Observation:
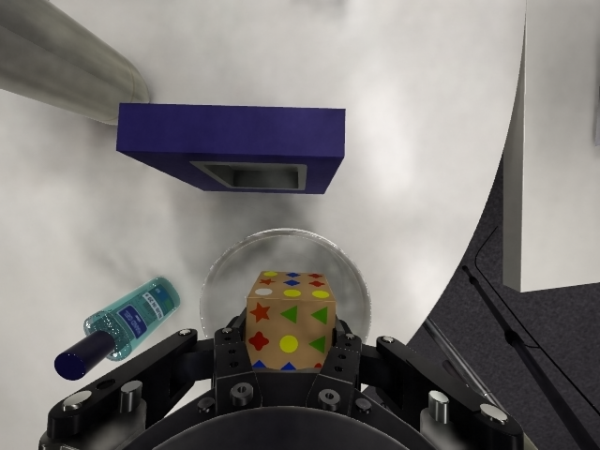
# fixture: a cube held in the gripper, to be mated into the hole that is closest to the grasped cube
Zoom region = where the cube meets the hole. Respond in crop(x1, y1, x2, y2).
crop(170, 60, 500, 390)
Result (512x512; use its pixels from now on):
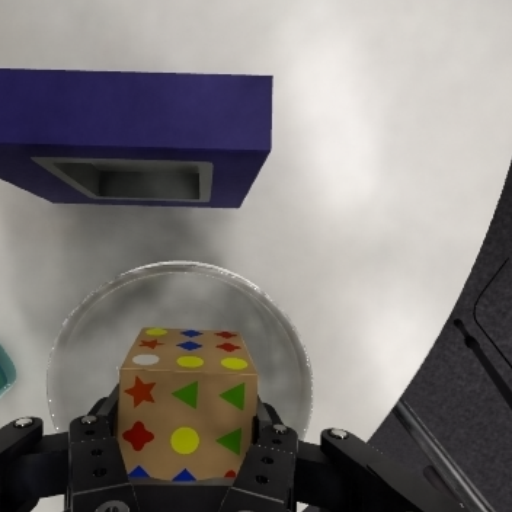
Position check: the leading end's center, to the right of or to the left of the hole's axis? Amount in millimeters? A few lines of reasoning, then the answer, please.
Leading end at [190, 344], hole at [138, 184]
Gap along the axis ≈ 74.0 mm
Pushed straight in, it lands at [195, 186]
Its miss has a component of 56.9 px to the right
Scale that way ≈ 2.14 px/mm
Offset = 56.9 / 2.14 = 26.6 mm
Answer: Right, 26.6 mm
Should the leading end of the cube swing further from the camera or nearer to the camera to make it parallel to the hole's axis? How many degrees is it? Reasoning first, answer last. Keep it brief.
Leading end at [190, 344]
50 mm back along its center line: [186, 447]
If it were straight, that would be at [186, 456]
The difference has a component of 7.8 px further from the camera
At about 1.18 px/mm, that's 7.8 / 1.18 = 6.6 mm
Its back end leans asin(6.6 / 50) = 8° that way, so its leading end points nearer to the camera
Answer: Further, 8°
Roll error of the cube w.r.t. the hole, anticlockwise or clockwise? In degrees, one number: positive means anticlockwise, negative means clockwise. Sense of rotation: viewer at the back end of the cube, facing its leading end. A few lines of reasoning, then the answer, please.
Across its leading end, its midline runs from [132, 343] to [247, 346]
Matched to the hole, that would run from [132, 342] to [248, 347]
So it's rolled about 2° clockwise
Answer: -2
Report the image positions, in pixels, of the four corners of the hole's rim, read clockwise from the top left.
[48, 161], [198, 166], [200, 199], [97, 196]
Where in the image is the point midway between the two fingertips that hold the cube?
[187, 403]
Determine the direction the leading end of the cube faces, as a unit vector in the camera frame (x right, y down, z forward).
[0.04, -1.00, -0.08]
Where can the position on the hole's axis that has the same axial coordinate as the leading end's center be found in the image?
[131, 343]
